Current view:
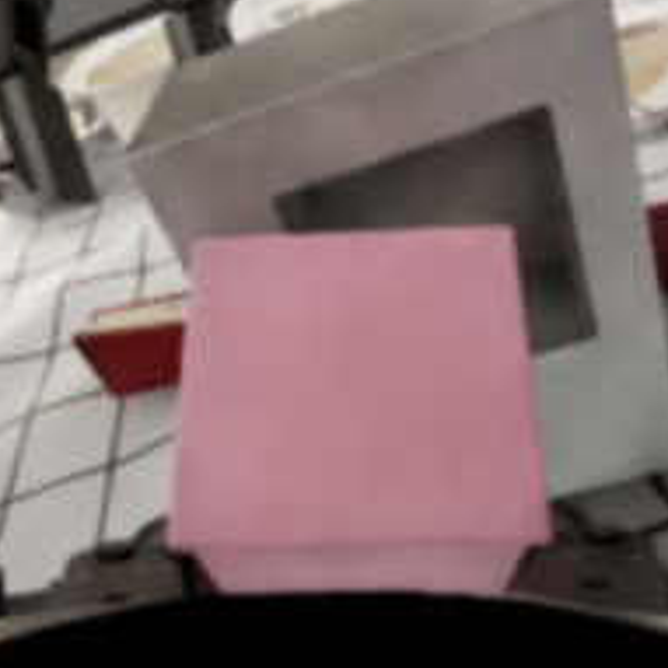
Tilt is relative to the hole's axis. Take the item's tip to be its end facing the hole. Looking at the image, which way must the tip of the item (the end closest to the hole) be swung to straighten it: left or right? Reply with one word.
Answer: left

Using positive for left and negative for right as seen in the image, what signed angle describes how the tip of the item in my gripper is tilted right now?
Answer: -3°

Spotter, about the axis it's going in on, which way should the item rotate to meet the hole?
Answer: Counterclockwise

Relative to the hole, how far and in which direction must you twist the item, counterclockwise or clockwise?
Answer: Twist it 17° counterclockwise.

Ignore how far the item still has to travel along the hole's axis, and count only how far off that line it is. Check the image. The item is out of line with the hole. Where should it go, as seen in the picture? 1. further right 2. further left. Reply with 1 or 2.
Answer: 1

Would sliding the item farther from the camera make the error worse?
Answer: No

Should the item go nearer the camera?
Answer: No

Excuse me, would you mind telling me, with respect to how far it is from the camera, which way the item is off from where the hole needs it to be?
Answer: Too near the camera

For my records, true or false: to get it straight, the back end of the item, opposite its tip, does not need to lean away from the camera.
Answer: True

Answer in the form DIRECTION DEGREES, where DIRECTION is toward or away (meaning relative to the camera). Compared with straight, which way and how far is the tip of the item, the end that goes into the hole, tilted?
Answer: toward 26
